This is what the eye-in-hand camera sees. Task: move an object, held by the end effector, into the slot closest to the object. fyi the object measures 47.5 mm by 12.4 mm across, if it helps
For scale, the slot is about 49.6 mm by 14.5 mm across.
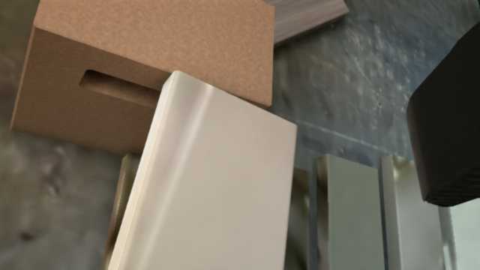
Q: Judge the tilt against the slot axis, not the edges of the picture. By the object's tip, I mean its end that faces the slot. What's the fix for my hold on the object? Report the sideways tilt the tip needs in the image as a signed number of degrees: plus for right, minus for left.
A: -6°
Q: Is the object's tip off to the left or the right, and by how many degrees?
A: The right, 6°
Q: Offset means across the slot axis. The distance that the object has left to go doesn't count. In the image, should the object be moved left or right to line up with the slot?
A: Left
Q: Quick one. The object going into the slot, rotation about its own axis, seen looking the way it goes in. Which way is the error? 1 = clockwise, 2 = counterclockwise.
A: 2
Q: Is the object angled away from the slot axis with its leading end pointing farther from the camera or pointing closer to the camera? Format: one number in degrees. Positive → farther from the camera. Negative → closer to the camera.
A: 6
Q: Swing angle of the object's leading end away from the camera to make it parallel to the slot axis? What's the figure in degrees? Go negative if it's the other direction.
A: -6
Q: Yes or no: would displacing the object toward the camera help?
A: No
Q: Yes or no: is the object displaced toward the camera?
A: Yes
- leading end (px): (232, 106)
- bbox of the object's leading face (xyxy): [161, 68, 299, 138]
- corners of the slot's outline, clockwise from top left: (87, 68), (221, 110), (204, 123), (77, 86)
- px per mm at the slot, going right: 2.8
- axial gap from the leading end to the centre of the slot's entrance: 5.3 mm
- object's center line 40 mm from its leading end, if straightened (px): (224, 225)
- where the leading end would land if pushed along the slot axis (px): (233, 92)
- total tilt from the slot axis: 9°
